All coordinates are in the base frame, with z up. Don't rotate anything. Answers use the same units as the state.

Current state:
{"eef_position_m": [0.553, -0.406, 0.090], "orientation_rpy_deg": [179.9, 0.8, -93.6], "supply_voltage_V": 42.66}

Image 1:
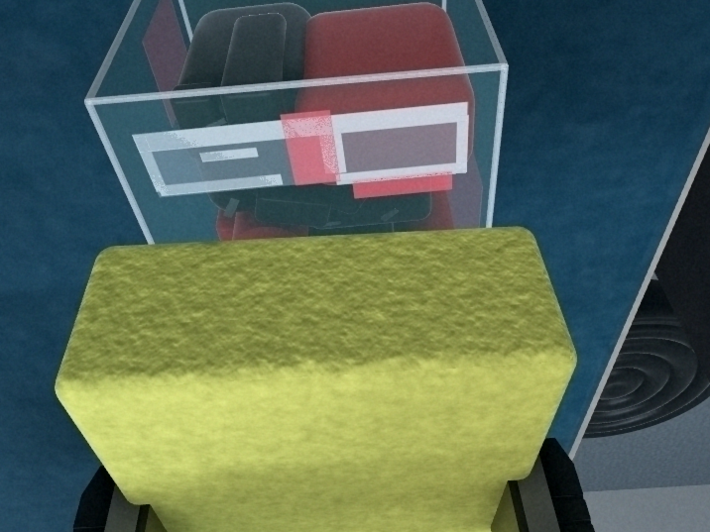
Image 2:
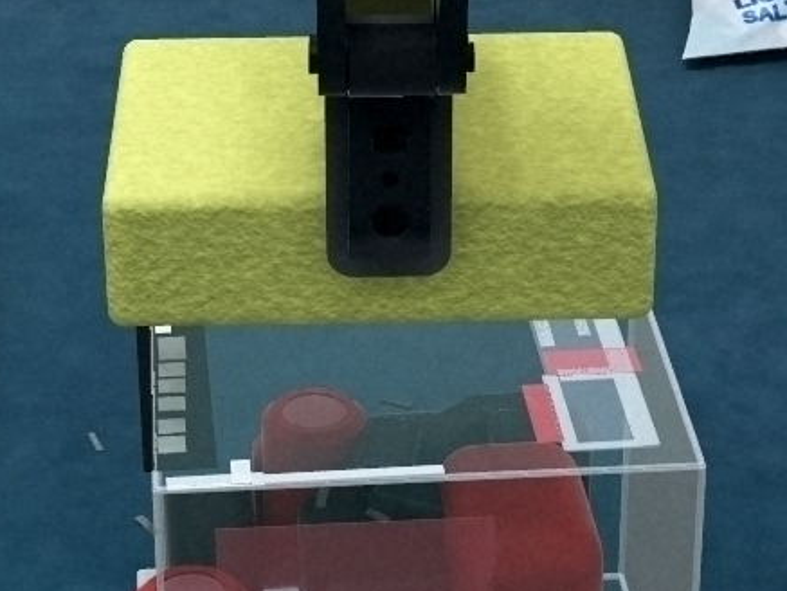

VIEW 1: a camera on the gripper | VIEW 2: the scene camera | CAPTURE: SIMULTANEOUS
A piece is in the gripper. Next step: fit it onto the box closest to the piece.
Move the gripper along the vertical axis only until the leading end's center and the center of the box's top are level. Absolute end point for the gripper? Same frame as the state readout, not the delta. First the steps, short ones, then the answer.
Now at [0.553, -0.406, 0.090]
Move by [0.000, 0.000, -0.029]
x: 0.553 + 0.000 = 0.553
y: -0.406 + 0.000 = -0.406
z: 0.090 - 0.029 = 0.061
Answer: [0.553, -0.406, 0.061]
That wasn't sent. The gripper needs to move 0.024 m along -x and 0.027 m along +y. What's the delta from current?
[-0.024, 0.027, 0.000]
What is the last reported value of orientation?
[179.9, 0.8, -93.6]
